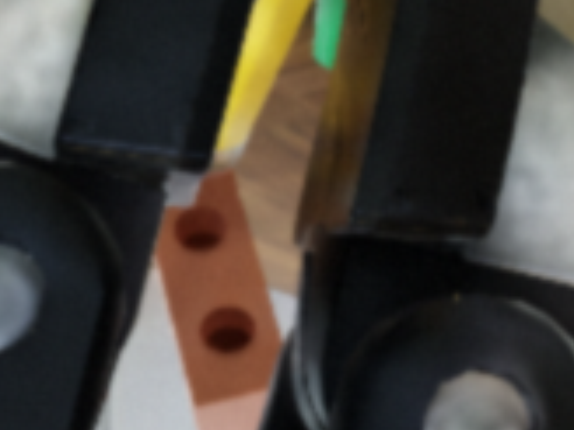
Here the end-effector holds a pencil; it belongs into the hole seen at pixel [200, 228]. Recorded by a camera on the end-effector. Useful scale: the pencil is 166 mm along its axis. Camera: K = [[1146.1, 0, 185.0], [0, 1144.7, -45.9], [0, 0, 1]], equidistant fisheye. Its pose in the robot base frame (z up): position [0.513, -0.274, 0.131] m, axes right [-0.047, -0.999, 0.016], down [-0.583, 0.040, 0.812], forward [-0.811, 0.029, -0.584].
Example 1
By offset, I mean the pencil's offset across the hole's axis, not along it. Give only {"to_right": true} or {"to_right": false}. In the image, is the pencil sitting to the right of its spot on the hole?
{"to_right": true}
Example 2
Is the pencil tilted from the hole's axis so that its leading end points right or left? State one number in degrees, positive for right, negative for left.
-6
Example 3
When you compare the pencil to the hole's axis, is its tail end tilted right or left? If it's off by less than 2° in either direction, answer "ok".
right
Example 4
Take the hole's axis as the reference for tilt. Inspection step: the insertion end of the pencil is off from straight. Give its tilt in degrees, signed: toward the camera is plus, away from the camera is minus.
-12°
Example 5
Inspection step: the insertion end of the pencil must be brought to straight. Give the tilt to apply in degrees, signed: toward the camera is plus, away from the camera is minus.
12°
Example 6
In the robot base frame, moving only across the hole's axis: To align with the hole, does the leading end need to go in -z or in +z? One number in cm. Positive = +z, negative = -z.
0.7
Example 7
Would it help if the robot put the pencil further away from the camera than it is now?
No
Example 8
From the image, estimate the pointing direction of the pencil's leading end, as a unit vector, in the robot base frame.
[-0.97, 0.11, -0.20]
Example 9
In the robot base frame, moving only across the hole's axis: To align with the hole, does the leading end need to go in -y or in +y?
+y
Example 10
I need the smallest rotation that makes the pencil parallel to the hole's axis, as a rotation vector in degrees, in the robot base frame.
[0, 12, 6]
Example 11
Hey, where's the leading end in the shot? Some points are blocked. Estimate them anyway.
[210, 159]
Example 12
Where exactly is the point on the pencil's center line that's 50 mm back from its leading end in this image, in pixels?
[250, 51]
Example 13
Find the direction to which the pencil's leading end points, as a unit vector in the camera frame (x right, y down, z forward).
[-0.07, 0.41, 0.91]
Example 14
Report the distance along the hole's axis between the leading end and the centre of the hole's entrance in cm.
1.1 cm
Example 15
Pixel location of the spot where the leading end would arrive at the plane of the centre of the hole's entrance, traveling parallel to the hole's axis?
[212, 189]
